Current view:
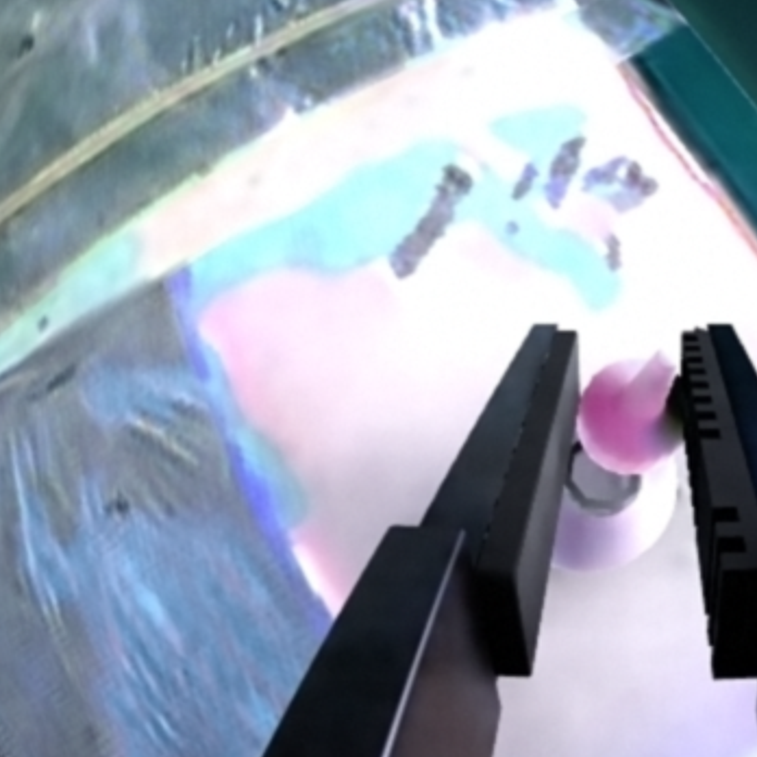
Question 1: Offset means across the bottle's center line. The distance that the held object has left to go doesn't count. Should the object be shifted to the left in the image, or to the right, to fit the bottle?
It should be shifted to the left.
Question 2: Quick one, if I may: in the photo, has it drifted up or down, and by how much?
Up, 7.4 mm
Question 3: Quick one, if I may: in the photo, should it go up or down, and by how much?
Down, 7.4 mm
